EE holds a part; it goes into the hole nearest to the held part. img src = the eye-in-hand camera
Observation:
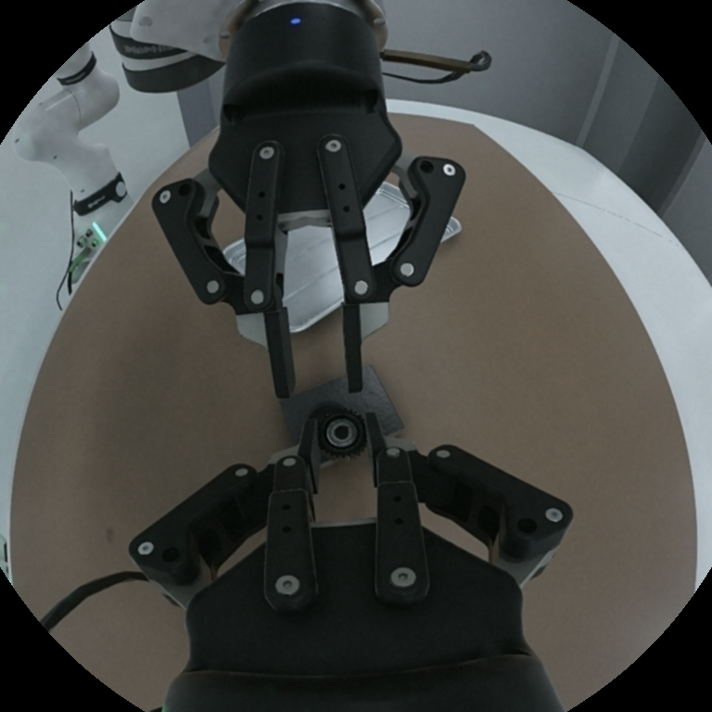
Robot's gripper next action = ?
Tilt the part's back end 4.7° toward the bottom of the picture, pivoting on its leading end. Move the part 9.5 mm left and 12.7 mm toward the top of the picture. Then slide it straight in.
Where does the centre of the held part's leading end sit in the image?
[343, 438]
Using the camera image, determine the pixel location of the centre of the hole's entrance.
[328, 423]
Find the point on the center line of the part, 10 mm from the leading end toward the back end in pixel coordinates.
[341, 433]
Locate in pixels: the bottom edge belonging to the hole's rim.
[327, 447]
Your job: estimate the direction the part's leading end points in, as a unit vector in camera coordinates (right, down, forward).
[0.02, 0.56, 0.83]
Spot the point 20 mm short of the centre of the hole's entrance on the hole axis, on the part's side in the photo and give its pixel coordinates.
[325, 413]
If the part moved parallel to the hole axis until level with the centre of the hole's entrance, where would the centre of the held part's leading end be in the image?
[343, 443]
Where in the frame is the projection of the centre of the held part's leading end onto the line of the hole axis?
[326, 417]
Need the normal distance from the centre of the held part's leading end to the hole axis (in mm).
15.9
